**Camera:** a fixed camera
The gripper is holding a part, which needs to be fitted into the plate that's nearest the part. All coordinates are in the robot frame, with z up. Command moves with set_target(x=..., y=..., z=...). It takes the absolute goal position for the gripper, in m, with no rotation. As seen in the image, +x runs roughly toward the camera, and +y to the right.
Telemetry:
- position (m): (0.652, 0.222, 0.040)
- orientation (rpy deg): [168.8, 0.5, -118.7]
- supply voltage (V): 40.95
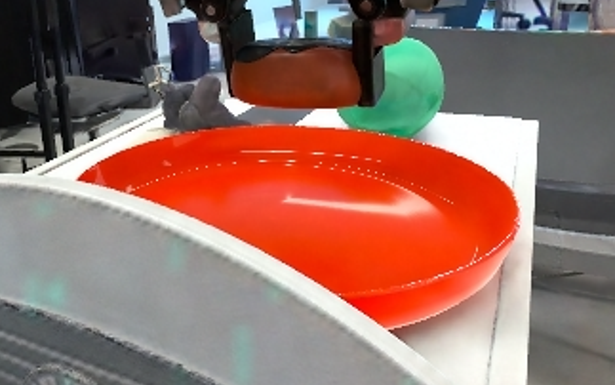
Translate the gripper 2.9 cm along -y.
set_target(x=0.652, y=0.193, z=0.040)
